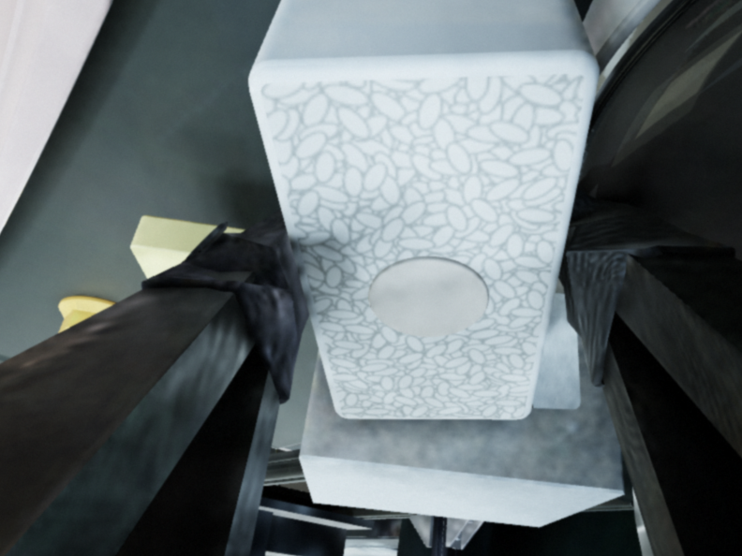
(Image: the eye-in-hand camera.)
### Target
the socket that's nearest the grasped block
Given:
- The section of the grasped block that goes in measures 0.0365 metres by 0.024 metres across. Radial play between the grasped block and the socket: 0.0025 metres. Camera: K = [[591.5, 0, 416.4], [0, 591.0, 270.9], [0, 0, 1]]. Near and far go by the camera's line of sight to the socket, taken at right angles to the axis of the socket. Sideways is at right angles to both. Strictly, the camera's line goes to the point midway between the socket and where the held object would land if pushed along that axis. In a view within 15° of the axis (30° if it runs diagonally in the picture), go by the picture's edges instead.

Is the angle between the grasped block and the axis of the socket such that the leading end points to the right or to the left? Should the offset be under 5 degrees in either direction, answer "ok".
Right
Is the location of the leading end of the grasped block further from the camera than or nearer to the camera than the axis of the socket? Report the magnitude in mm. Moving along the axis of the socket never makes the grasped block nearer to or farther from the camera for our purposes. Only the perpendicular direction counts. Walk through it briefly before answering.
Leading end at (434, 369), socket at (488, 340)
Gap along the axis ≈ 11.0 mm
Pushed straight in, it lands at (427, 387)
Its miss has a component of 69.0 px nearer to the camera
Scale that way ≈ 4.2 px/mm
Offset = 69.0 / 4.2 = 16.4 mm
So: 16.4 mm nearer
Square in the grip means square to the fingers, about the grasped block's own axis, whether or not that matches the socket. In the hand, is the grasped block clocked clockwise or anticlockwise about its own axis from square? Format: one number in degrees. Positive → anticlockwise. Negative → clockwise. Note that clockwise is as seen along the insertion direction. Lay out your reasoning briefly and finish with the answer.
Across its leading end, its midline runs from (346, 370) to (523, 369)
Square in the fingers, that would run from (346, 373) to (522, 366)
So it's rolled about 2° clockwise
So: -2
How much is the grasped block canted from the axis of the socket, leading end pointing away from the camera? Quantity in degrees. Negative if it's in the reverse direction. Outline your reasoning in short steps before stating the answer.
Leading end at (434, 369)
50 mm back along its center line: (424, 165)
If it were straight, that would be at (486, 234)
The difference has a component of 46.7 px further from the camera
At about 6.18 px/mm, that's 46.7 / 6.18 = 7.6 mm
Its tail end leans asin(7.6 / 50) = 9° that way, so its leading end points nearer to the camera
So: -9
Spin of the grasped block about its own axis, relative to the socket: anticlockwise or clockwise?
Anticlockwise
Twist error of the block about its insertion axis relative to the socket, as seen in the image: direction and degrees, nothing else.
counterclockwise 3°
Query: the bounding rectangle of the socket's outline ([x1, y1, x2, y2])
[390, 273, 581, 414]
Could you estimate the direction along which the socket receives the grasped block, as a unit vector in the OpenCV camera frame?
[-0.11, 0.49, 0.87]
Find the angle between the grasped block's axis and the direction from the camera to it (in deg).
34
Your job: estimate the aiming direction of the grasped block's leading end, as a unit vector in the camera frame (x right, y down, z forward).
[0.05, 0.68, 0.73]
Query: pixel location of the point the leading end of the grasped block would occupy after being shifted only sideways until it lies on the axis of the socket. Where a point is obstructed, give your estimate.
(499, 320)
